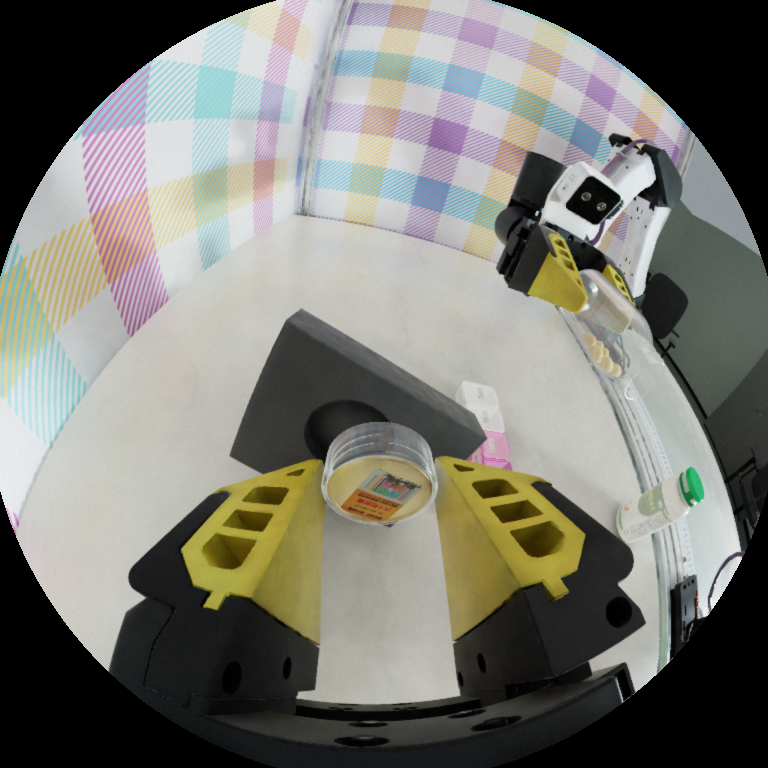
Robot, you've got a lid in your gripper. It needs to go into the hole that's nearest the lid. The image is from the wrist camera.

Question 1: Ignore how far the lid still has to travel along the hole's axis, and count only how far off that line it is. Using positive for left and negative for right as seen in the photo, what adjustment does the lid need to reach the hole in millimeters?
+13 mm
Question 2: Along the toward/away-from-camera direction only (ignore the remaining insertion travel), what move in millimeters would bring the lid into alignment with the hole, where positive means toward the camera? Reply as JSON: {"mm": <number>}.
{"mm": -4}
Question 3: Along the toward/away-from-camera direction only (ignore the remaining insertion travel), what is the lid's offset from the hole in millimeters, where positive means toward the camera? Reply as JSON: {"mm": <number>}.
{"mm": 4}
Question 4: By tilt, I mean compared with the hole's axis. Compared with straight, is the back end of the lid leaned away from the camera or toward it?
Away from the camera
